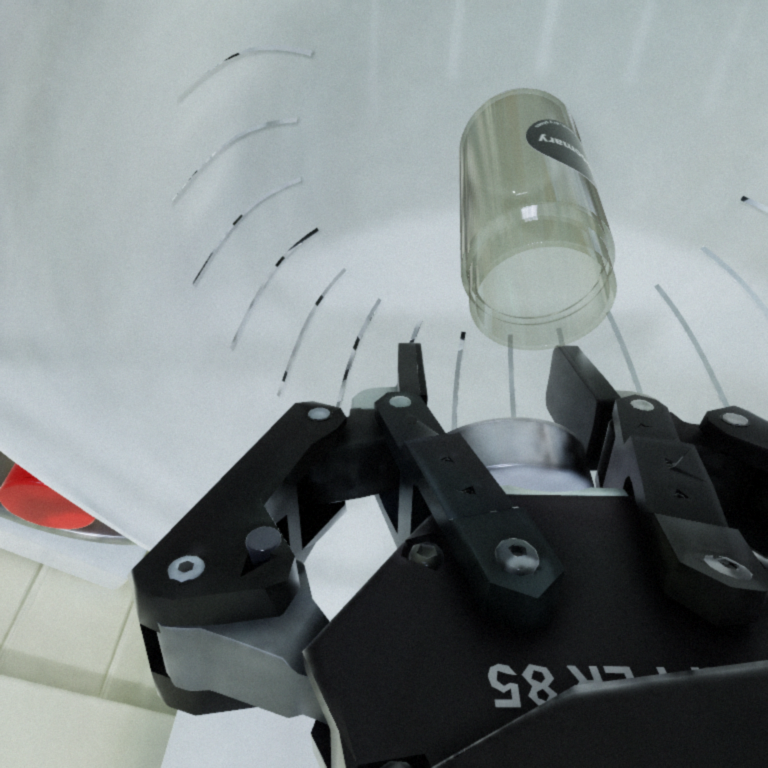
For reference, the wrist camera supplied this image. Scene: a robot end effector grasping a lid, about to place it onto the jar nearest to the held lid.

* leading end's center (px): (499, 462)
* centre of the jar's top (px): (541, 301)
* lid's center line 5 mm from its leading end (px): (502, 479)
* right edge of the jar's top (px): (618, 291)
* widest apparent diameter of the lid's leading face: 167 px
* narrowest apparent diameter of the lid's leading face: 82 px
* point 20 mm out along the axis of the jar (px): (549, 355)
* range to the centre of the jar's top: 15.3 cm
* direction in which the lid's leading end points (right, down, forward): [0.00, -0.78, 0.62]
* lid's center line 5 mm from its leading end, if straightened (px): (500, 478)
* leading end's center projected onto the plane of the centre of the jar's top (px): (494, 371)
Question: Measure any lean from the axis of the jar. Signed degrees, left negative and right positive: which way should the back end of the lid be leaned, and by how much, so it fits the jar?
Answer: -5°
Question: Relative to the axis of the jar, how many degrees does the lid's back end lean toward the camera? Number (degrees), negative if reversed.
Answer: -3
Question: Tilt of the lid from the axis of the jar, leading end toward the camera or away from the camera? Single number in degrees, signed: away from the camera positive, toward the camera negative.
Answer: -3
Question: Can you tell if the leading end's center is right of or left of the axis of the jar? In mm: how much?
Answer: 15 mm left
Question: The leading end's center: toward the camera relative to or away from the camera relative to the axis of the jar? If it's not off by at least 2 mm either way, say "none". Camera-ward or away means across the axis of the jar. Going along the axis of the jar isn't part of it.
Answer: away
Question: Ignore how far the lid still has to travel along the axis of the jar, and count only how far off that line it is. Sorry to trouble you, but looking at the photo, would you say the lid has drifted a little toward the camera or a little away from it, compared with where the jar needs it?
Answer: away
